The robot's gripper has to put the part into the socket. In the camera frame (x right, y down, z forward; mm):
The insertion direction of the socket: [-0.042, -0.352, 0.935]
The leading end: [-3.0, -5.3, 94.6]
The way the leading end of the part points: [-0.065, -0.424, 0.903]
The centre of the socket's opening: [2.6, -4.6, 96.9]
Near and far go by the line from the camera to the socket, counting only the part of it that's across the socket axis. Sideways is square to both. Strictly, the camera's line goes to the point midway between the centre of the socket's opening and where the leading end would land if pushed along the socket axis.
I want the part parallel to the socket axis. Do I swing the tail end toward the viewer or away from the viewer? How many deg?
Toward, 5°

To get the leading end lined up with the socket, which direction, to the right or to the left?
Right

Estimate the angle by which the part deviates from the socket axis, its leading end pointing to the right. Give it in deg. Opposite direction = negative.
-1

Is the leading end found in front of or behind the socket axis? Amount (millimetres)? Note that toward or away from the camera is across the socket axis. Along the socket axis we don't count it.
In front, 2.2 mm
